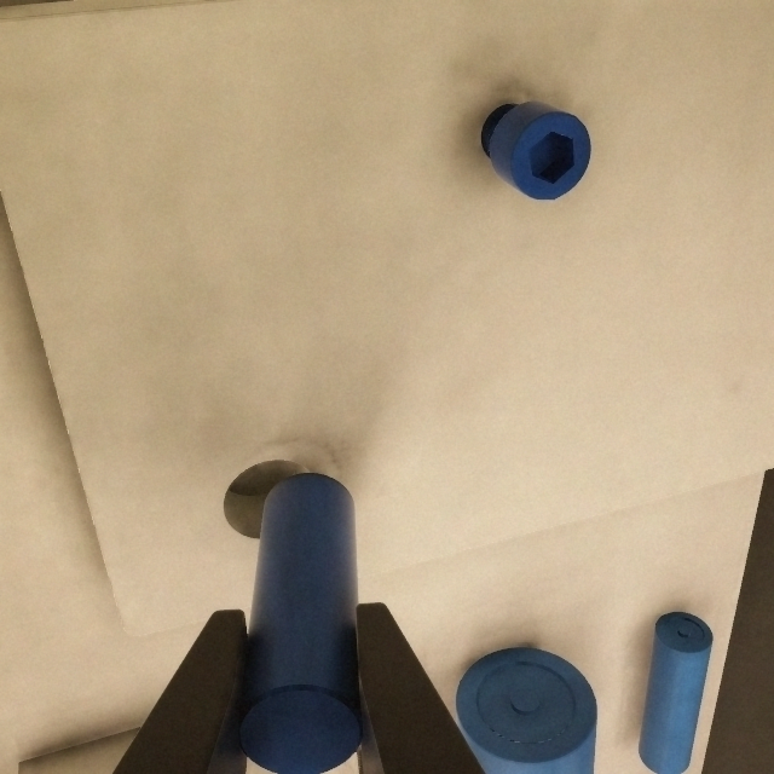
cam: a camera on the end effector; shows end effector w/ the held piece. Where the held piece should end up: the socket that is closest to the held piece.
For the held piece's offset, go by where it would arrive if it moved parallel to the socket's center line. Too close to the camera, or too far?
Too far.
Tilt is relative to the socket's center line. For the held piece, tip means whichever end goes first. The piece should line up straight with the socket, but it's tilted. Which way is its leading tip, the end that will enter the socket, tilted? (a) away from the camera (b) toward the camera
a
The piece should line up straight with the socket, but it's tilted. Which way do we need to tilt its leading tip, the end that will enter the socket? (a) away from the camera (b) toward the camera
b
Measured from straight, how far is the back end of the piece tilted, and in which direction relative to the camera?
7°, toward the camera
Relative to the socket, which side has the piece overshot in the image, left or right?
Right
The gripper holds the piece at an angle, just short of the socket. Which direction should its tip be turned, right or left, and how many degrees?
Left, 14 degrees
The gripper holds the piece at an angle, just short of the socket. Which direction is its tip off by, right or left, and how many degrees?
Right, 14 degrees
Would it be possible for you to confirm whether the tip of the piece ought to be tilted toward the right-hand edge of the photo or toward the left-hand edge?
It ought to be tilted toward the left-hand edge.
